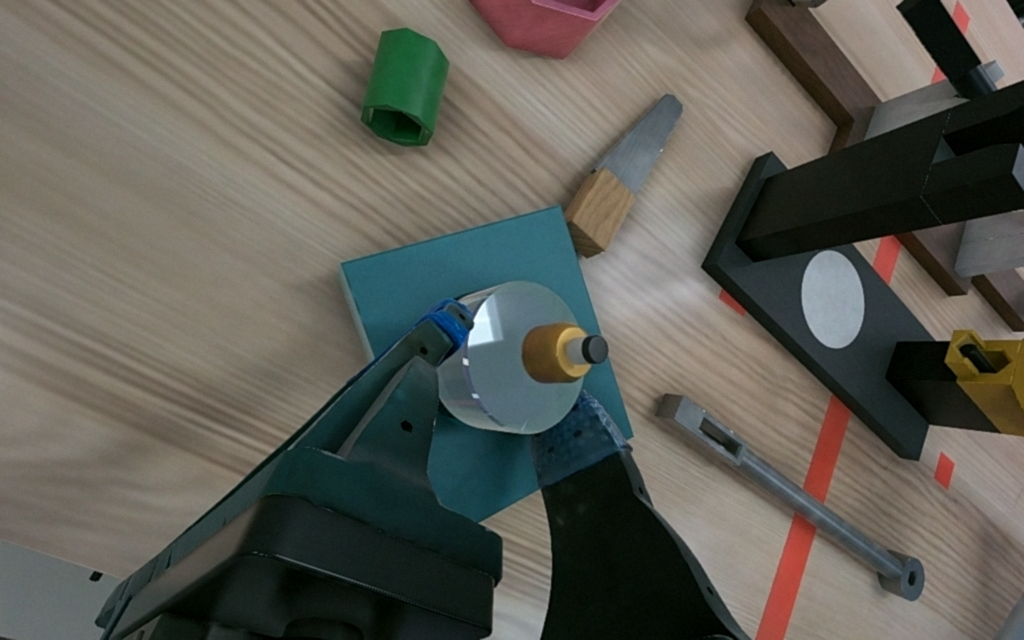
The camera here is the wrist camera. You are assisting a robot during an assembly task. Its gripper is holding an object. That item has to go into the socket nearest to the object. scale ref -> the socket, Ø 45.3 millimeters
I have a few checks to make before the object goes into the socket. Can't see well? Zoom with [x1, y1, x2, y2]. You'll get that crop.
[360, 220, 640, 500]
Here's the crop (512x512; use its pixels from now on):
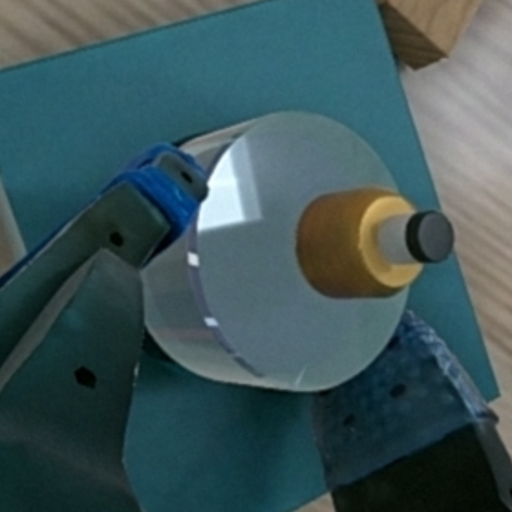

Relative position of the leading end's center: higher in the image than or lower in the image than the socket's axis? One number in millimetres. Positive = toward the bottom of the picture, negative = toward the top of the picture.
+0.1

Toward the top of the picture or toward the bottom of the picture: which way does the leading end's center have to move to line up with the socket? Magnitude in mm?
up, 0.1 mm

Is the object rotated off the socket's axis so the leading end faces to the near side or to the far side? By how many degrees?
near side, 12.2 deg

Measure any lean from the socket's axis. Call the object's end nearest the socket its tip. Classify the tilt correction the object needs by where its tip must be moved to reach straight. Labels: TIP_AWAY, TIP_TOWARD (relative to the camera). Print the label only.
TIP_AWAY

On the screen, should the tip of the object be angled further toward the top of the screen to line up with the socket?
Yes

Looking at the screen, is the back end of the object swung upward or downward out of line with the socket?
upward

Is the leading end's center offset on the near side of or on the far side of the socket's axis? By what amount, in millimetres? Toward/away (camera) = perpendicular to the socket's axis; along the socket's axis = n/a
far side, 0.1 mm
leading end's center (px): (237, 254)
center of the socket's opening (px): (226, 254)
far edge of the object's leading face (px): (333, 262)
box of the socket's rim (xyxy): [103, 131, 336, 379]
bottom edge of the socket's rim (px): (219, 379)
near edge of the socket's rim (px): (103, 247)
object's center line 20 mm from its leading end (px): (306, 248)
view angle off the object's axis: 33.2 deg
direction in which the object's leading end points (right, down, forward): [-0.58, 0.12, 0.80]
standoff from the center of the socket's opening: 5.4 mm
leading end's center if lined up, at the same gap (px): (237, 254)
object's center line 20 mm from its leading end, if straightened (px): (283, 257)
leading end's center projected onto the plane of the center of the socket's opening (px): (227, 254)
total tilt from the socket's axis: 13.1 deg
